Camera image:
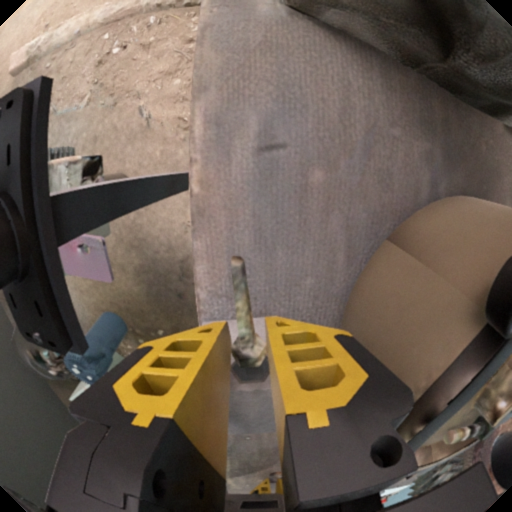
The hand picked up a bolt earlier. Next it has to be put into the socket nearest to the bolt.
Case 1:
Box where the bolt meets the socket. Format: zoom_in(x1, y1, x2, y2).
zoom_in(150, 220, 380, 450)
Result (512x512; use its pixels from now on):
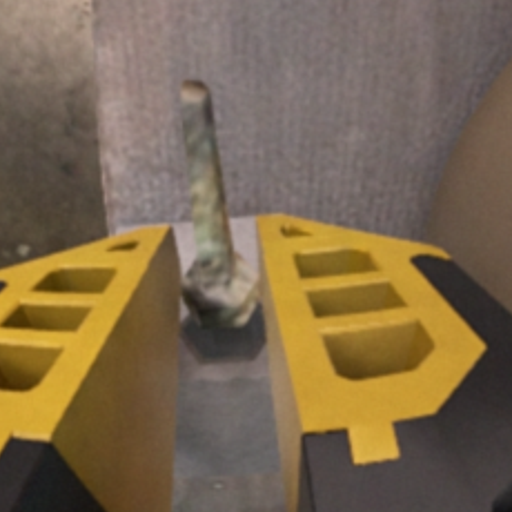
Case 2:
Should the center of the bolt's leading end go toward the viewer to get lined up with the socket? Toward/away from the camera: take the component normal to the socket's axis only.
no
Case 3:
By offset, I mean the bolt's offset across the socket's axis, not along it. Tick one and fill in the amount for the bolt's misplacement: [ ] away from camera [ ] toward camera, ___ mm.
Toward camera, 7.1 mm
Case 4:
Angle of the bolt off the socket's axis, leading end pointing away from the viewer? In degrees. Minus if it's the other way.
6
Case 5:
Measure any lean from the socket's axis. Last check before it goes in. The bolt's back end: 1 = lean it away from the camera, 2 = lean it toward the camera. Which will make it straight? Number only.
1
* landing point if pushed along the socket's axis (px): x=231, y=350
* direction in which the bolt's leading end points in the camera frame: [0.11, 0.88, 0.47]
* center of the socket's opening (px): x=226, y=326
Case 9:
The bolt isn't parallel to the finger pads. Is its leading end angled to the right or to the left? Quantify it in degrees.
right, 2°
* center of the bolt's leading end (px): x=221, y=299
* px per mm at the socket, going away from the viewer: 3.3
